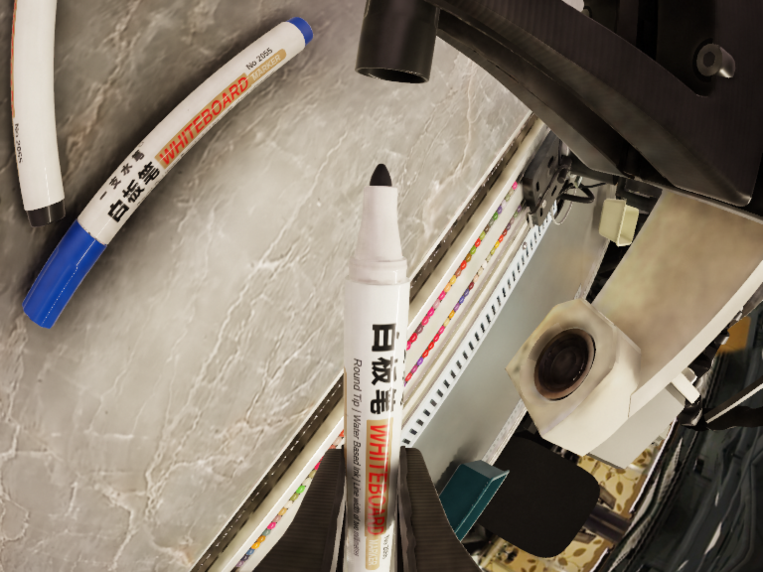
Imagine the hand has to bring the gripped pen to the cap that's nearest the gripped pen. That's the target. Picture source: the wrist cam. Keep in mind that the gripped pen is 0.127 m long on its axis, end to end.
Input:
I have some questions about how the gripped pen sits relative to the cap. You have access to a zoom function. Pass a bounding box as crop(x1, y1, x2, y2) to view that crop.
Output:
crop(210, 0, 520, 310)
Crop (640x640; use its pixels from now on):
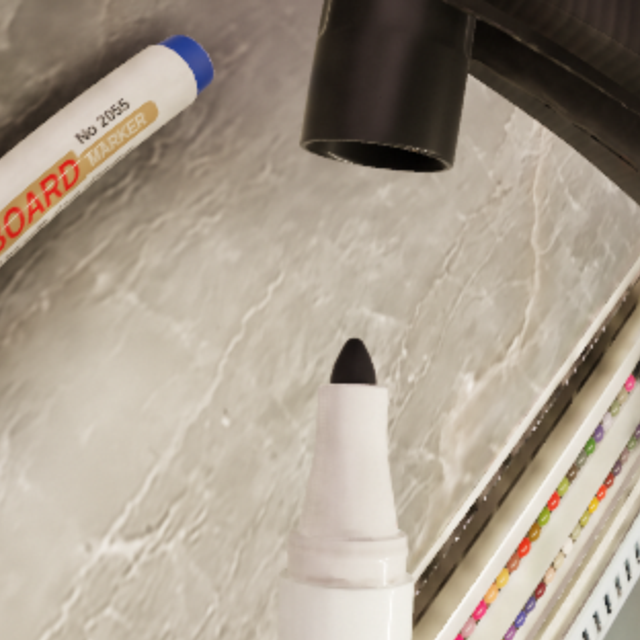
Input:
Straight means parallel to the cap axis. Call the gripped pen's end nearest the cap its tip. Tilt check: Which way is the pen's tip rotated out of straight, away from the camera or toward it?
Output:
The tip is rotated 10° away from the camera.
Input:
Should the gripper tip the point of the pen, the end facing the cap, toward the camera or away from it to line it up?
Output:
Toward the camera
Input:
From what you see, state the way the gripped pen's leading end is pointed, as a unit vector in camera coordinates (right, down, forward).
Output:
[0.04, -0.98, -0.21]
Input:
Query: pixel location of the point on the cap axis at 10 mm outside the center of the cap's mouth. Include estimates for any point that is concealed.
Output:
[359, 260]
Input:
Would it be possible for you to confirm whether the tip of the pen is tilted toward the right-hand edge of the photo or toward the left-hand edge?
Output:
It is tilted toward the left-hand edge.
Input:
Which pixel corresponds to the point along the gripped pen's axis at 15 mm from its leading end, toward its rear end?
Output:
[349, 488]
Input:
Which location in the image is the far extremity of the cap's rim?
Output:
[374, 166]
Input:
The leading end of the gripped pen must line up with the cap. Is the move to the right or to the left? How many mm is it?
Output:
left, 1 mm
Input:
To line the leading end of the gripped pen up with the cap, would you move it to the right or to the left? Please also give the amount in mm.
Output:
left, 1 mm
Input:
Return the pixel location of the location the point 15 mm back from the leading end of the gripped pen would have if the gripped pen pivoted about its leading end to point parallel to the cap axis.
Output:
[333, 482]
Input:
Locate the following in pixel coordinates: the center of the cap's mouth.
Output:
[375, 156]
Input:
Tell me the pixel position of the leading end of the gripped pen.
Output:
[354, 337]
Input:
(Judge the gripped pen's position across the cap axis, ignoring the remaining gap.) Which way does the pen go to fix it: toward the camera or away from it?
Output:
Toward the camera, 5 mm.
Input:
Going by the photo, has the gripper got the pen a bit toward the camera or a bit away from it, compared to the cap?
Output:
A bit away from the camera, 5 mm.
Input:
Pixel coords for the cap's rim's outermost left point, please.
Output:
[308, 147]
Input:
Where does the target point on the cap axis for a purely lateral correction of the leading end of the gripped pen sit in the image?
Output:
[347, 339]
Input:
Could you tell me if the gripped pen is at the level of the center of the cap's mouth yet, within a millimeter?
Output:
no
